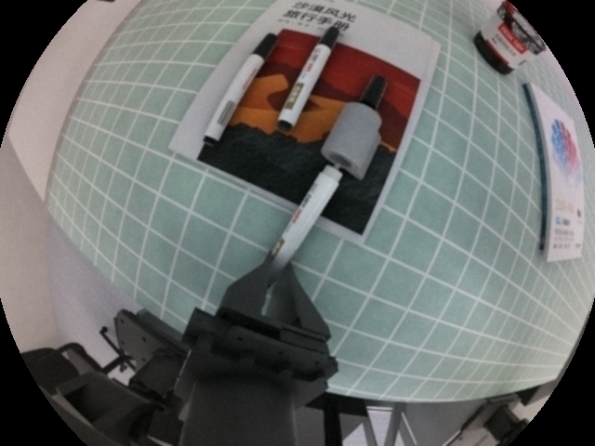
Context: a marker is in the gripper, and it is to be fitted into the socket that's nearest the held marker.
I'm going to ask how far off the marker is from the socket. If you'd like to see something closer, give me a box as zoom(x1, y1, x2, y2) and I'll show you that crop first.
zoom(280, 110, 400, 230)
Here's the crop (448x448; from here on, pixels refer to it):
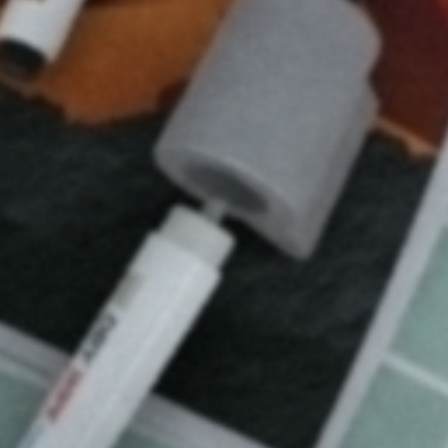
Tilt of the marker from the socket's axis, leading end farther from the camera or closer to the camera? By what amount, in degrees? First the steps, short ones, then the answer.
If it were straight, the marker would be seen about 74° from end-on
It's seen about 82° from end-on
Its rear end leans 82 - 74 = 8° farther from the camera, so its leading end points closer to the camera
Answer: 8° closer
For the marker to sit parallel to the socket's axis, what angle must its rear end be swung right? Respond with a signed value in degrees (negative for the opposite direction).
5
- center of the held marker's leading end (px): (220, 198)
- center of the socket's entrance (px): (225, 188)
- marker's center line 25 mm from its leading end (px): (155, 303)
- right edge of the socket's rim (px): (269, 211)
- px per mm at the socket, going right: 5.1
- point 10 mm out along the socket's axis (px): (203, 231)
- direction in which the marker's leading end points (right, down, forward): [0.51, -0.83, -0.21]
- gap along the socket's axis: 2.0 mm
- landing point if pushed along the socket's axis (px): (225, 189)
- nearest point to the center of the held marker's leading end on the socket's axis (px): (221, 197)
